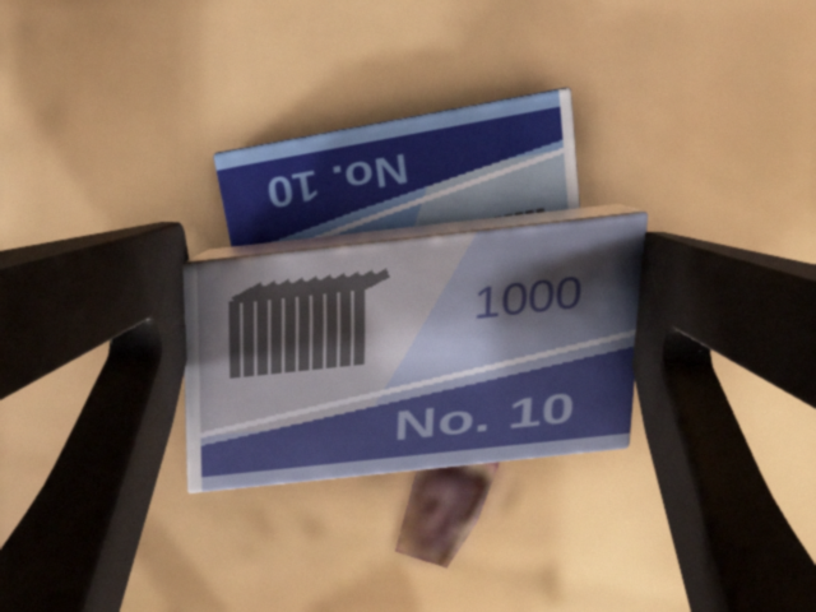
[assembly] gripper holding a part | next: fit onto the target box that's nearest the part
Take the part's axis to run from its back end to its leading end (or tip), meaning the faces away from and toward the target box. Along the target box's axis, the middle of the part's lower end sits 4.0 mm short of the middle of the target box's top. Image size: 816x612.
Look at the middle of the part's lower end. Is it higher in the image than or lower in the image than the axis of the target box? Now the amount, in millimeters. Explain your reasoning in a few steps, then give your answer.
Leading end at (407, 334), target box at (406, 236)
Gap along the axis ≈ 4.0 mm
Pushed straight on, it lands at (408, 327)
Its miss has a component of 91.3 px toward the bottom of the picture
Scale that way ≈ 6.4 px/mm
Offset = 91.3 / 6.4 = 14.3 mm
So: lower, 14.3 mm
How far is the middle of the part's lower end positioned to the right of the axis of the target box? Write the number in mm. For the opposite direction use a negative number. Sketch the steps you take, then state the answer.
Leading end at (407, 334), target box at (406, 236)
Gap along the axis ≈ 4.0 mm
Pushed straight on, it lands at (408, 327)
Its miss has a component of 1.9 px right
Scale that way ≈ 6.53 px/mm
Offset = 1.9 / 6.53 = 0.3 mm
So: 0.3
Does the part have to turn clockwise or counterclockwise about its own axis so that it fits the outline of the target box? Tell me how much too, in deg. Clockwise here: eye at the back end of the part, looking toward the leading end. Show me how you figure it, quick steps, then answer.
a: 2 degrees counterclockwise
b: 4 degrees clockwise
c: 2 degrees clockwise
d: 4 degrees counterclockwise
Across its leading end, its midline runs from (197, 356) to (620, 312)
Matched to the target box, that would run from (200, 370) to (619, 297)
So it's rolled about 4° clockwise
So: d
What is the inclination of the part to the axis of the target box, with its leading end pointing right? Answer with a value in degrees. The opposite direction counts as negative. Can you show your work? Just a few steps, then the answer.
Leading end at (407, 334)
10 mm back along its center line: (408, 352)
If it were straight, that would be at (407, 354)
The difference has a component of 0.9 px right
At about 7.31 px/mm, that's 0.9 / 7.31 = 0.1 mm
Its back end leans asin(0.1 / 10) = 1° that way, so its leading end points left
So: -1
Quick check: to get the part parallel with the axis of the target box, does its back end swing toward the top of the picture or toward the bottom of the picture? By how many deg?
down, 1 degree
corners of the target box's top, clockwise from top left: (203, 152), (571, 84), (598, 315), (255, 373)
